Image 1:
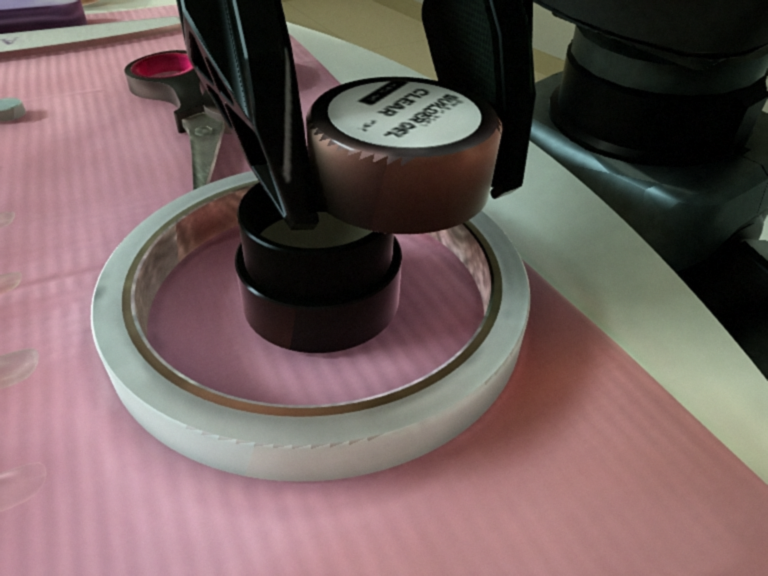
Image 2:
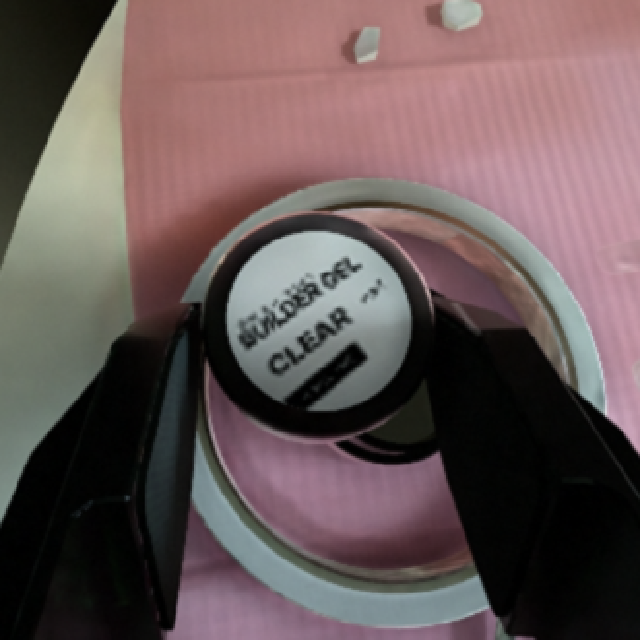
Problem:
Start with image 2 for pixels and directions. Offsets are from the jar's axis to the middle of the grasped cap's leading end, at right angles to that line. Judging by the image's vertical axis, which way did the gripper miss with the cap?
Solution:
Up
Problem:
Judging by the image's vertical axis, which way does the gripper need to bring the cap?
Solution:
Down
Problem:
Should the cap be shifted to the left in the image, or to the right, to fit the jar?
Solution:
It should be shifted to the right.
